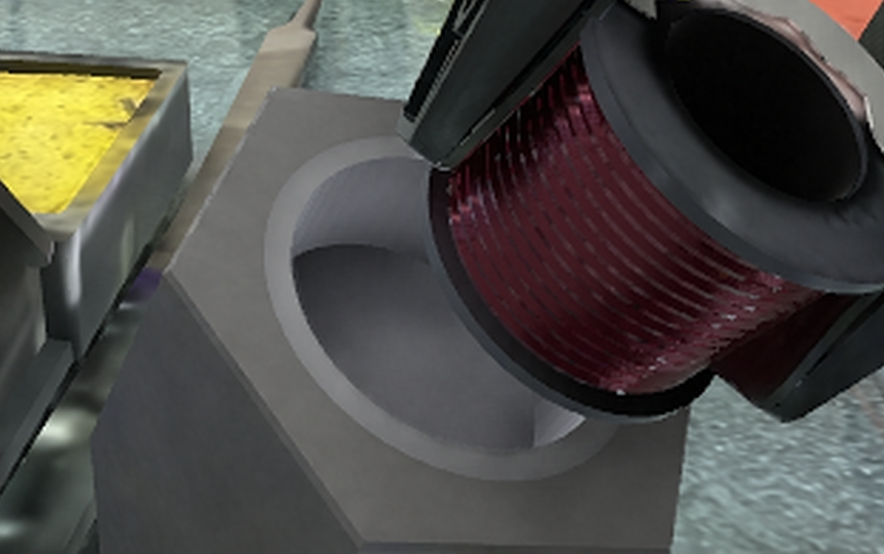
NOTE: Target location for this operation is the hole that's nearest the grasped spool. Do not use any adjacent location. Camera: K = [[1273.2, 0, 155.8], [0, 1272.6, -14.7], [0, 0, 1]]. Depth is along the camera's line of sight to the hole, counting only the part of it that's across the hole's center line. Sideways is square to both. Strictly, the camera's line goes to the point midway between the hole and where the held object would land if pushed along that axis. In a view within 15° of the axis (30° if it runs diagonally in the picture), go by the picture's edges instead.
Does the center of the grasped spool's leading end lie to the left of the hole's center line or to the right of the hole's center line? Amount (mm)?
Right, 6.4 mm
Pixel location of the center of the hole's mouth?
(450, 290)
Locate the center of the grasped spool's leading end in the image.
(569, 257)
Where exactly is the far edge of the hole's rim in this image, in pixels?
(522, 202)
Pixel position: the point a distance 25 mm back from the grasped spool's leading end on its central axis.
(757, 106)
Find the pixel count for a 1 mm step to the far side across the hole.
7.8
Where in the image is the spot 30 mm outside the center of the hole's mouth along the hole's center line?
(600, 85)
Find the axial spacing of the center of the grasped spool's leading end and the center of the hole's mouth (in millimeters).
9.4 mm
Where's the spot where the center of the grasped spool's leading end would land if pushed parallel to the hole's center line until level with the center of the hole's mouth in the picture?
(523, 313)
